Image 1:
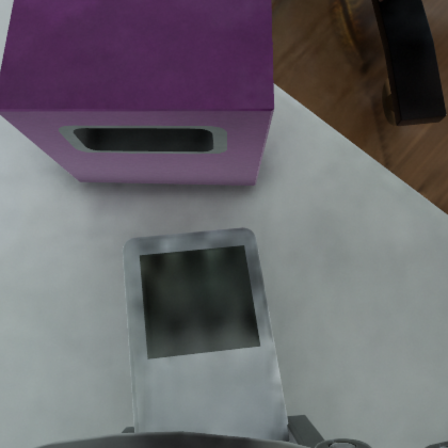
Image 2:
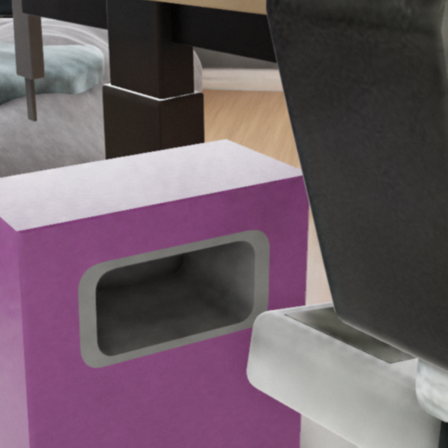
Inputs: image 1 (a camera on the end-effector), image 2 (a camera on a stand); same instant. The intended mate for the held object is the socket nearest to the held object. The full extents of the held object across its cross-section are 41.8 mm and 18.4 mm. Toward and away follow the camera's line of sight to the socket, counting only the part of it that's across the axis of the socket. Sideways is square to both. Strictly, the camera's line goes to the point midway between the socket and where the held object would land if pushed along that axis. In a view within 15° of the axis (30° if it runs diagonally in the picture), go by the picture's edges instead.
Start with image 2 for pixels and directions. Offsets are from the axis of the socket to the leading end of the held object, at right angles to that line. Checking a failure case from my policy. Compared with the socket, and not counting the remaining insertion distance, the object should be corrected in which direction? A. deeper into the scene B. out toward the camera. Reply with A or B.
B
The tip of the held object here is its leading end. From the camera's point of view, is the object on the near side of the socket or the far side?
The far side.
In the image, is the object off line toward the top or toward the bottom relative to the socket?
Toward the top
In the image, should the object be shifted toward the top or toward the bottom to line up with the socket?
Toward the bottom
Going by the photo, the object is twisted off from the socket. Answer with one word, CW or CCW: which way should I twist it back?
CCW
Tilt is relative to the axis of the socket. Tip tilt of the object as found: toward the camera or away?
As found, the tip is tilted 6.1° toward the camera.
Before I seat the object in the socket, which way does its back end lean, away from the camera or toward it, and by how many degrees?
Away from the camera, by 6.1 degrees.
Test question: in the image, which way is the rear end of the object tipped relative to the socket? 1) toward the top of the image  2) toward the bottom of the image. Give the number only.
1
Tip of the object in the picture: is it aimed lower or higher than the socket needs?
lower
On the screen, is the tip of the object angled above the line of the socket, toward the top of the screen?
No
